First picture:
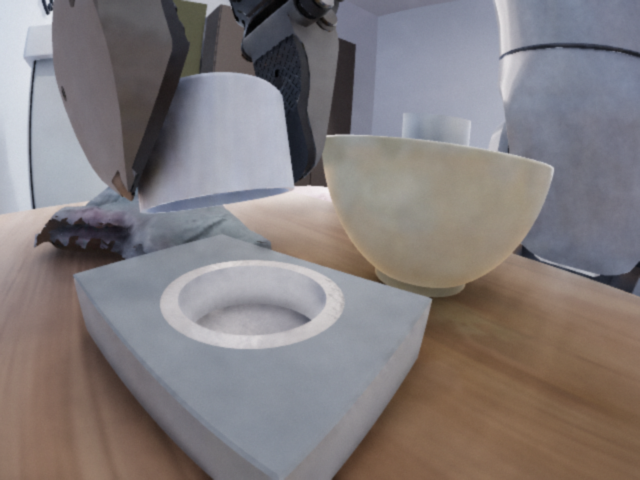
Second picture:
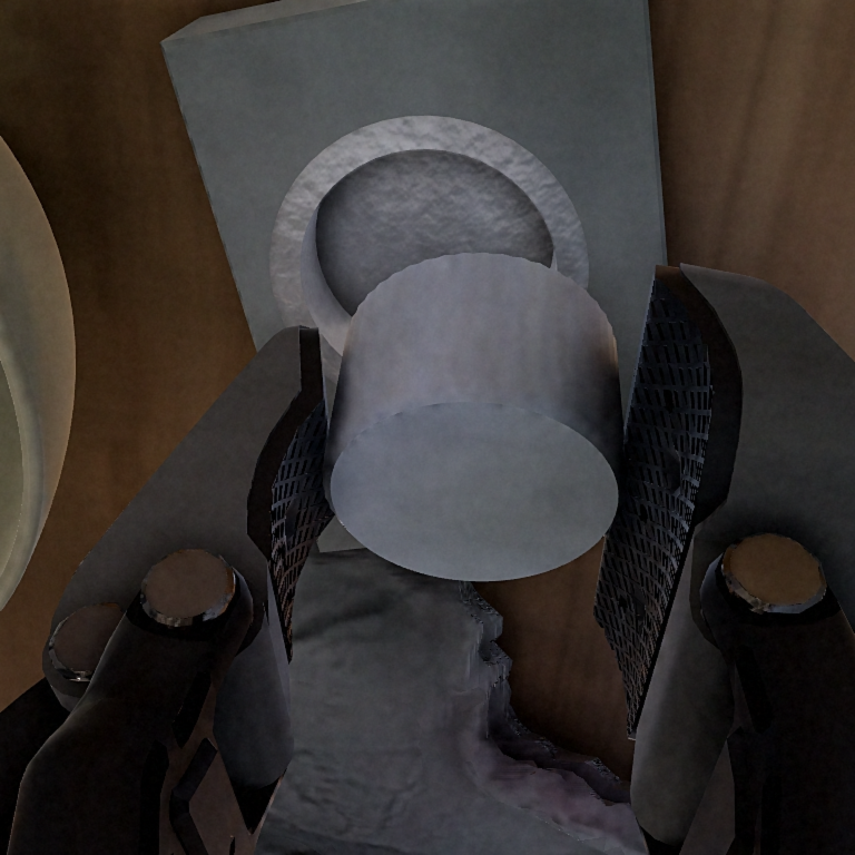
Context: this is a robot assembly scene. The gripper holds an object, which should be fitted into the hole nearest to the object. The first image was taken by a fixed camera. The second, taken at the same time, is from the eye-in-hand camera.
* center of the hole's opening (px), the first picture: [252, 293]
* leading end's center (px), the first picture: [217, 200]
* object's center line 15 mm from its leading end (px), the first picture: [210, 139]
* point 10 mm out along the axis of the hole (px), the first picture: [251, 258]
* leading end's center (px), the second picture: [479, 361]
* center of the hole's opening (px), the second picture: [427, 277]
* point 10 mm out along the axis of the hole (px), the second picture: [422, 304]
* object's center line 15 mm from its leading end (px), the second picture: [475, 444]
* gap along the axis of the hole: 26.0 mm
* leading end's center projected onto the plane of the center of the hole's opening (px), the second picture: [484, 284]
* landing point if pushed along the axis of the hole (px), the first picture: [221, 300]

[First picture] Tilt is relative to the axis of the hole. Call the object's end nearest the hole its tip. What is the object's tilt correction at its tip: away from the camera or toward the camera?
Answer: The tip needs 14.0° away from the camera.

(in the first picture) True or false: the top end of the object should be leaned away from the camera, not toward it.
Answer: False

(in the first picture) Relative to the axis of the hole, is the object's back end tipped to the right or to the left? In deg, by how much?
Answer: left, 8.0 deg

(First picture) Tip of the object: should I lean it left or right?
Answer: Left.

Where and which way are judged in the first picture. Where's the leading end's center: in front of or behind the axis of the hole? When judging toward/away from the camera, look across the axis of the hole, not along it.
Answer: in front

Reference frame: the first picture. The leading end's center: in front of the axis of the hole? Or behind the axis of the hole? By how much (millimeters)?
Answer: in front, 3.7 mm

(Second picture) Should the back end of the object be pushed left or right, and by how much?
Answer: Left, 1.8°

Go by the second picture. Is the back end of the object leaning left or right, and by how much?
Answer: Right, 1.8°
